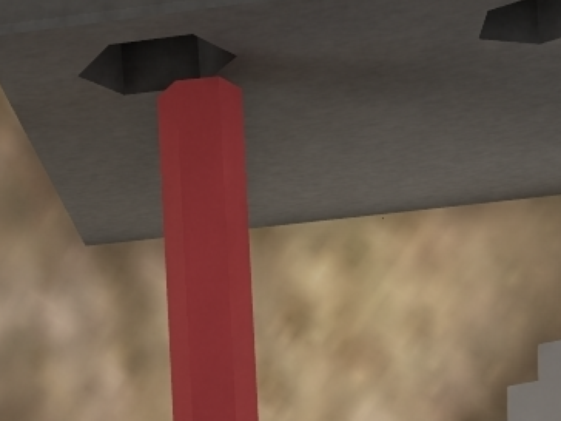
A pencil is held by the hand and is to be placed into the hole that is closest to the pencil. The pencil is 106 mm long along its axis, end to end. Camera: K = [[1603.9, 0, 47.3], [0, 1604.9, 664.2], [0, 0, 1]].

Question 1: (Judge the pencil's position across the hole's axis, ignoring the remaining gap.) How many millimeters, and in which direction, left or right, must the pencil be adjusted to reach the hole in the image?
2.9 mm, left
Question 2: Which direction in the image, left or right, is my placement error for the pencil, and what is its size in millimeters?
Right, 2.9 mm
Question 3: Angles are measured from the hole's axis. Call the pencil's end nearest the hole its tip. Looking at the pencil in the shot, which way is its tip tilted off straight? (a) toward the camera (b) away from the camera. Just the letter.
b
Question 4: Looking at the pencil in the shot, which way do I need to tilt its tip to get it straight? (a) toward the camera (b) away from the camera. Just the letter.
a
